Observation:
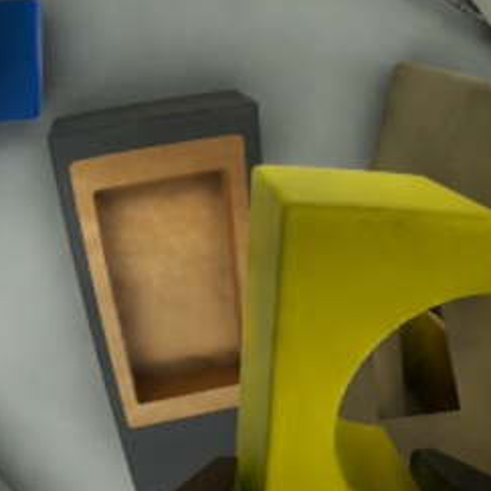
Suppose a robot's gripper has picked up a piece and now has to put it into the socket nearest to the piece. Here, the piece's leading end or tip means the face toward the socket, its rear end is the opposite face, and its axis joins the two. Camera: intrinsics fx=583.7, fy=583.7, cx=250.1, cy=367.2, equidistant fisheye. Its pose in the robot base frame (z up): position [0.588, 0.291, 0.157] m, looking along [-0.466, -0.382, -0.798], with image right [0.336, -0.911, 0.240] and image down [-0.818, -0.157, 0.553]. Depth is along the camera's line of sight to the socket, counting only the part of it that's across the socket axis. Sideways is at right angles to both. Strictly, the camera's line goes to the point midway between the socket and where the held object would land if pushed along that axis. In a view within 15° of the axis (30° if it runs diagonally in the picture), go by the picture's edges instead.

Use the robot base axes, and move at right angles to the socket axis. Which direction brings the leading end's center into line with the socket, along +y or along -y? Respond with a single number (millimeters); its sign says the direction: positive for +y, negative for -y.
14.4

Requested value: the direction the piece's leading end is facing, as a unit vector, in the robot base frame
[-0.04, -0.15, -0.99]

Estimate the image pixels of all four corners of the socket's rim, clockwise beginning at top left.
(91, 191), (229, 167), (248, 382), (137, 405)

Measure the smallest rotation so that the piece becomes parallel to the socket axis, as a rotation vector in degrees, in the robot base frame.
[8, -2, 0]

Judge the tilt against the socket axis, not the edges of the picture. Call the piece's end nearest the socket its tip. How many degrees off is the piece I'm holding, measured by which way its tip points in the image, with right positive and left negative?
5°

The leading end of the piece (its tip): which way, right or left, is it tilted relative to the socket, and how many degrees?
Right, 5°

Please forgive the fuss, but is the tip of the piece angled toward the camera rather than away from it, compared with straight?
No

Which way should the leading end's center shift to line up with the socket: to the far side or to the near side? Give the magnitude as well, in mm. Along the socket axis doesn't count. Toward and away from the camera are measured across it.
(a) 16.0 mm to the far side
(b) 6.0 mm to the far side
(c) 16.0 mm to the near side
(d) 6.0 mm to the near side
b

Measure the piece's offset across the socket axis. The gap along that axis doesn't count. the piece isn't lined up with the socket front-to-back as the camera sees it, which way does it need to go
back, away from the camera

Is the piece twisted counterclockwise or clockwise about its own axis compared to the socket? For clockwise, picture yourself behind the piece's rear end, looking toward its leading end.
Clockwise

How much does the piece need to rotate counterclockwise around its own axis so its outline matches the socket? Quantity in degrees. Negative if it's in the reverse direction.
8

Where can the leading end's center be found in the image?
(323, 334)

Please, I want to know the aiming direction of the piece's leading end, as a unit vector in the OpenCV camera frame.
[-0.12, -0.49, 0.86]

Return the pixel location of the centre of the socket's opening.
(177, 296)

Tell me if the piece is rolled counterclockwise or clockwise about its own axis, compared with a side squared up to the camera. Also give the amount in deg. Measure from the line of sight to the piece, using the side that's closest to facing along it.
31 degrees clockwise

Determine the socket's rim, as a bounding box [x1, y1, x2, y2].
[91, 167, 248, 405]

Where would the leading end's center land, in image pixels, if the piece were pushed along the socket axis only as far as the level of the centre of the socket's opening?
(256, 236)

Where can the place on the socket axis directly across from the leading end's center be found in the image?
(213, 413)

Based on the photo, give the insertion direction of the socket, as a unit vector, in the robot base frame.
[0.00, 0.00, -1.00]
